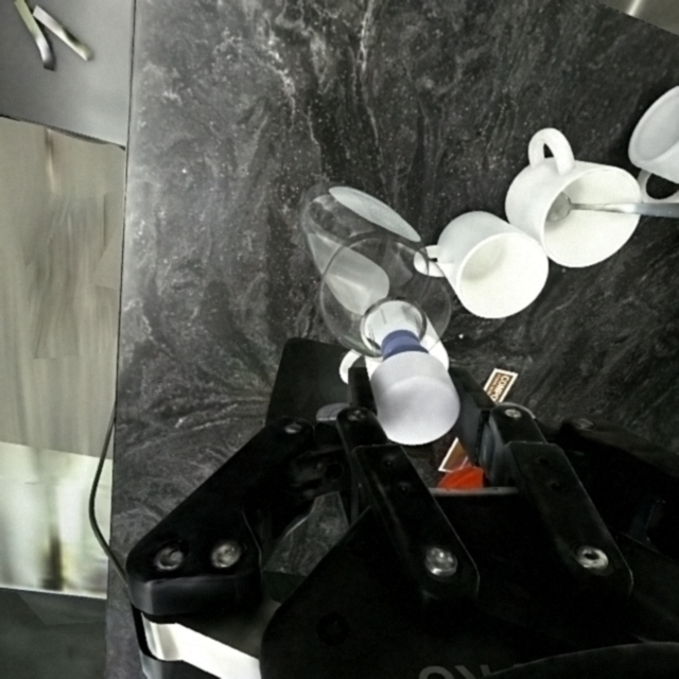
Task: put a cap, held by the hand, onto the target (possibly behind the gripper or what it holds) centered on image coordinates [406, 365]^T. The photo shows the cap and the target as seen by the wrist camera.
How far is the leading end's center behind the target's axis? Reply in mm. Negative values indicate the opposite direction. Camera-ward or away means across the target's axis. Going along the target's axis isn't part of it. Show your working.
Leading end at [408, 385], target at [406, 365]
Gap along the axis ≈ 8.4 mm
Pushed straight on, it lands at [405, 373]
Its miss has a component of 6.5 px away from the viewer
Scale that way ≈ 1.99 px/mm
Offset = 6.5 / 1.99 = 3.3 mm
Final answer: 3.3
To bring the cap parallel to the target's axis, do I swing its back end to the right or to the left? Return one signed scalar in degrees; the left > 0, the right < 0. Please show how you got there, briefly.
Leading end at [408, 385]
10 mm back along its center line: [413, 400]
If it were straight, that would be at [413, 401]
The difference has a component of 0.2 px to the right
At about 2.68 px/mm, that's 0.2 / 2.68 = 0.1 mm
Its back end leans asin(0.1 / 10) = 1° that way, so its leading end points to the left
Final answer: 1
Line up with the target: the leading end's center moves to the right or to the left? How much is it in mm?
right, 1.6 mm
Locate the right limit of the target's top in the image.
[431, 358]
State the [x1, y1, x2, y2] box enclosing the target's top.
[381, 344, 432, 386]
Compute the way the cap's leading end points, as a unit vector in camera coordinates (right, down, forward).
[-0.05, -0.49, 0.87]
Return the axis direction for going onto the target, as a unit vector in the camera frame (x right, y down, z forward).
[-0.04, -0.50, 0.87]
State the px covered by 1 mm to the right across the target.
2.5
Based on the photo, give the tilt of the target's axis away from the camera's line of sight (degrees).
35°
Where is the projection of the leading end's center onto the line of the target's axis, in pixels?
[410, 377]
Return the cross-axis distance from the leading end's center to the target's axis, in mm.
3.6 mm
